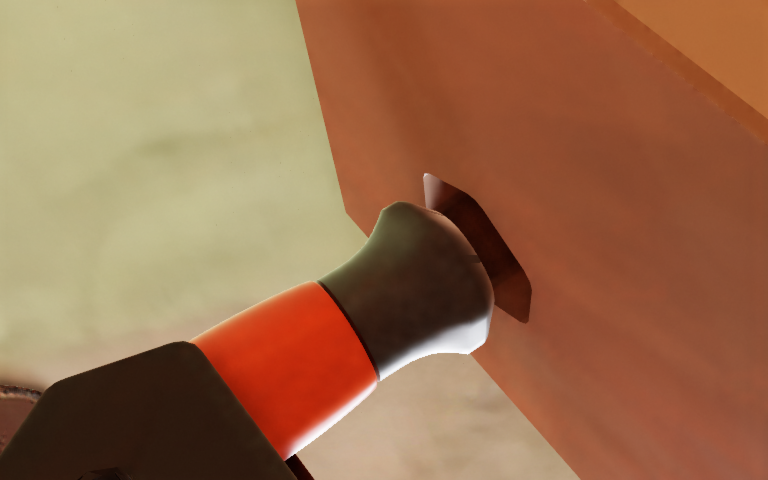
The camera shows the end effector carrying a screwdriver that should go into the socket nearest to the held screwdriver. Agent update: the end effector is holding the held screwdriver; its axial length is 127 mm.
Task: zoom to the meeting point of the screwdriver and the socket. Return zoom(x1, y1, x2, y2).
zoom(200, 30, 650, 480)
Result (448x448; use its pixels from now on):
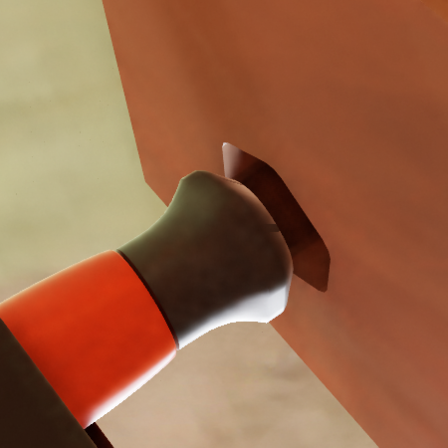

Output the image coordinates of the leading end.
(261, 227)

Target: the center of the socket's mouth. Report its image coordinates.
(274, 217)

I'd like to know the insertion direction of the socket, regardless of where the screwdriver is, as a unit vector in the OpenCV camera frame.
[0.80, -0.55, 0.24]

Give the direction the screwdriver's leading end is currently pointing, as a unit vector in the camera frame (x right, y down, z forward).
[0.83, -0.51, 0.24]

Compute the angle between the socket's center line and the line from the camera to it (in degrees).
71.7°

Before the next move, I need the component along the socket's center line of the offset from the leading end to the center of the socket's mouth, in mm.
2 mm

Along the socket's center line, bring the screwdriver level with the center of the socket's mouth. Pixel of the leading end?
(273, 218)

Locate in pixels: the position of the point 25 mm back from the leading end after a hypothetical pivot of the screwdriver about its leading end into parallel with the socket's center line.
(63, 367)

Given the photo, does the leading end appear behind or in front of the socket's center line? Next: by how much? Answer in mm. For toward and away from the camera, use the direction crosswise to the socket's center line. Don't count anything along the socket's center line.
0 mm

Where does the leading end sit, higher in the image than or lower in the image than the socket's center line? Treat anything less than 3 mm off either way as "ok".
ok

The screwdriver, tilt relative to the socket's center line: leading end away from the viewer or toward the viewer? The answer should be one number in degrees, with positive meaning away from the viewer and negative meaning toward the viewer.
0.0

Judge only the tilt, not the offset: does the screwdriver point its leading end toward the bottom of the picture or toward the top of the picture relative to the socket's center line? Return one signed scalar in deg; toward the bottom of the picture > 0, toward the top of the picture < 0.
3.1

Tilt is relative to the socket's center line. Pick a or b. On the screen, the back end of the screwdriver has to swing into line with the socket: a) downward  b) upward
a
